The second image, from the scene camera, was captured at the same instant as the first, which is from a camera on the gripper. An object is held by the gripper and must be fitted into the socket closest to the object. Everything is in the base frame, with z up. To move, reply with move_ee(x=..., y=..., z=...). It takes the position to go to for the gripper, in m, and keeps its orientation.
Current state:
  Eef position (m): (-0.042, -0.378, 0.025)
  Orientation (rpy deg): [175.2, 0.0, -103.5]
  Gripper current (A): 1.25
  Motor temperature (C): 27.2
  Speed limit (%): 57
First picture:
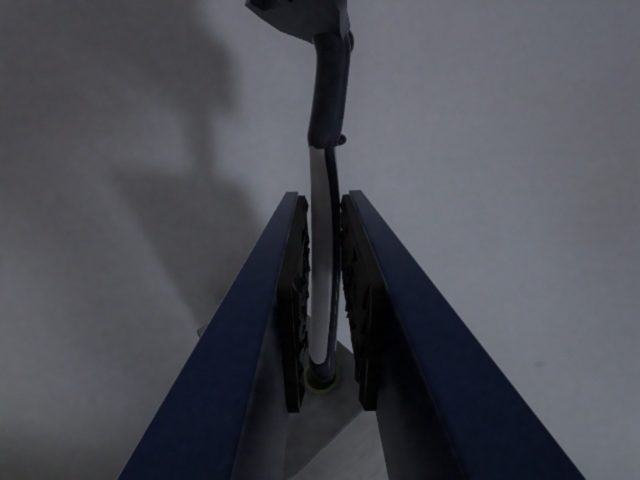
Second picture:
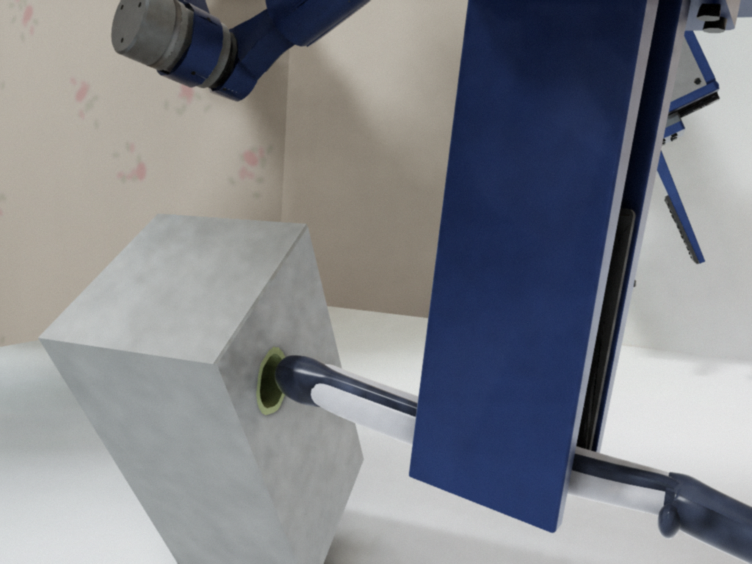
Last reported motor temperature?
27.2 C

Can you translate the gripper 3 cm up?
move_ee(x=-0.042, y=-0.378, z=0.055)
